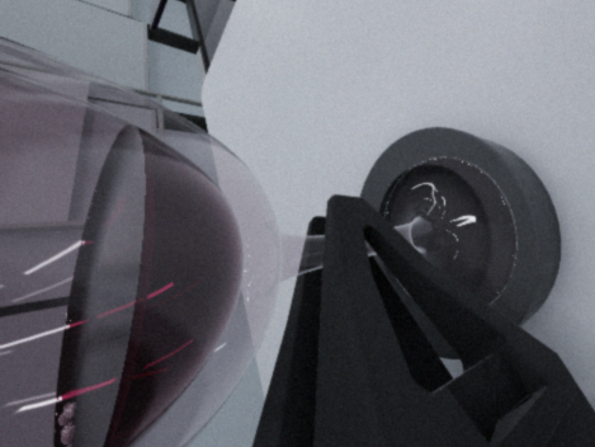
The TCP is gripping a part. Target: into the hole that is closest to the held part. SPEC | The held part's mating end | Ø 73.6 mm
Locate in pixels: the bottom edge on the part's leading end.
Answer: [455, 314]

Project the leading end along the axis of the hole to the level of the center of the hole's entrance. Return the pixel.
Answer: [448, 230]

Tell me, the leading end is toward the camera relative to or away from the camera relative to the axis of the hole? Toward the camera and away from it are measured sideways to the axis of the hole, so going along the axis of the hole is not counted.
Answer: toward

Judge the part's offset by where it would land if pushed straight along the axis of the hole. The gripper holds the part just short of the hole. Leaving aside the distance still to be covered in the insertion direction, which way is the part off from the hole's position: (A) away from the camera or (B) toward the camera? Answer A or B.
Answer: B

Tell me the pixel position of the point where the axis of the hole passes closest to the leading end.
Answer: [418, 234]

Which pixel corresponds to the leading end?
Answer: [441, 231]

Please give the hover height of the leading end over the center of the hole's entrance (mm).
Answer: 5.8 mm

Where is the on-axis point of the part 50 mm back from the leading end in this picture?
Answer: [371, 241]

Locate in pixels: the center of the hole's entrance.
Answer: [425, 233]

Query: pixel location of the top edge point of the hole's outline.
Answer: [415, 166]

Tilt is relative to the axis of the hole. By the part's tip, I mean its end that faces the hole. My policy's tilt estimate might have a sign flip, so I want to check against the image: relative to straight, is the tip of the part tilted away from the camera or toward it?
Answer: The tip is tilted away from the camera.

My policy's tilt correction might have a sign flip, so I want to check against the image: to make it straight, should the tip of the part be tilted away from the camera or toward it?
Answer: The tip should be tilted toward the camera.

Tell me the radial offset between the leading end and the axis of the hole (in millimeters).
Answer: 14.6 mm
